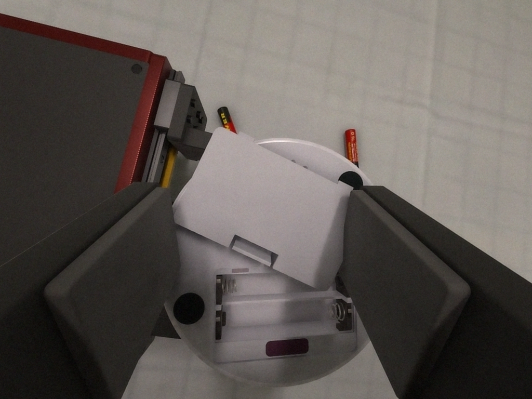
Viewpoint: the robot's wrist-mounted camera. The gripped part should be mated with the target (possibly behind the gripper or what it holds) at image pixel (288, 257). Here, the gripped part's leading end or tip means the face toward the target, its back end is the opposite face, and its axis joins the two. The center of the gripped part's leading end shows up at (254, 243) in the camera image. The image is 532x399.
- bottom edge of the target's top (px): (288, 389)
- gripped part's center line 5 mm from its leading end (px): (254, 247)
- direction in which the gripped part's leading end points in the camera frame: [-0.05, -0.03, 1.00]
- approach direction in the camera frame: [-0.15, 0.07, 0.99]
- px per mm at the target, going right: 2.8
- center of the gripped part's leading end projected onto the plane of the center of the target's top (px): (253, 241)

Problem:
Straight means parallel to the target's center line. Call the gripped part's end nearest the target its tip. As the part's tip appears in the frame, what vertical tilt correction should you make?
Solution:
Tip tilted down

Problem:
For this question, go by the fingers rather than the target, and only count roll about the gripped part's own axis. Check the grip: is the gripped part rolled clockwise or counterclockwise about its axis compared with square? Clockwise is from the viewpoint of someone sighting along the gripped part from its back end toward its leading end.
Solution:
clockwise

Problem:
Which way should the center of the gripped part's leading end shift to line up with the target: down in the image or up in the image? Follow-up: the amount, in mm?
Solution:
down, 6 mm

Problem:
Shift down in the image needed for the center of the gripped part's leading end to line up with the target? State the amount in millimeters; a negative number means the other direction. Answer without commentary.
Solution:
6

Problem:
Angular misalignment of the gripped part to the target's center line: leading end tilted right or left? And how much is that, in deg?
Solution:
right, 6°
